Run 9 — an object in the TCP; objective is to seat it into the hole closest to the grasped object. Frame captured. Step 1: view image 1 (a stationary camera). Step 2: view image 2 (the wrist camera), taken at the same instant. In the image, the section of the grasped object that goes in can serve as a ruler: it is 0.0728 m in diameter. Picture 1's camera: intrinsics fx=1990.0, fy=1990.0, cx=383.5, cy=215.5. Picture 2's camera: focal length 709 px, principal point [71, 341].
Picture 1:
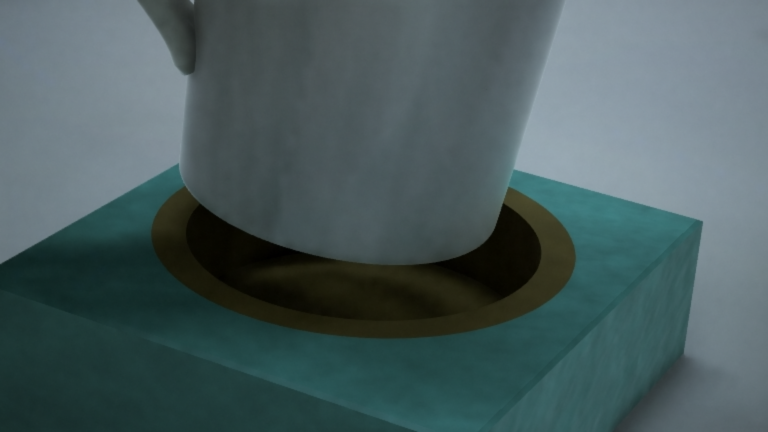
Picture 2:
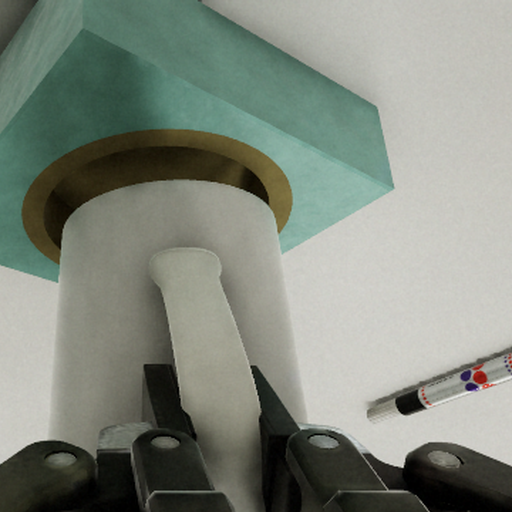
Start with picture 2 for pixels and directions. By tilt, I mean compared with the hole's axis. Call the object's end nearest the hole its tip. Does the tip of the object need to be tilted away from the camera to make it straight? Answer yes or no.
yes

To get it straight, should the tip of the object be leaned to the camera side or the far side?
Lean it 7.5° to the far side.

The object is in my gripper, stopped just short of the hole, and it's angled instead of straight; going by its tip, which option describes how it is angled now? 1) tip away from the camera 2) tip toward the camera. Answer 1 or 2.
2

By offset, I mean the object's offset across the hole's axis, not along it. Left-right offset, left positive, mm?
-4 mm

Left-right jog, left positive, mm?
4 mm

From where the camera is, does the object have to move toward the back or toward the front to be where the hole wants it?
back

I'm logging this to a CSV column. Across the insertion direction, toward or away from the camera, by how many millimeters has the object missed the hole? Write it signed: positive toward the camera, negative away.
6

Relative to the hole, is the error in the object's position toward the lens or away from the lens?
Toward the lens
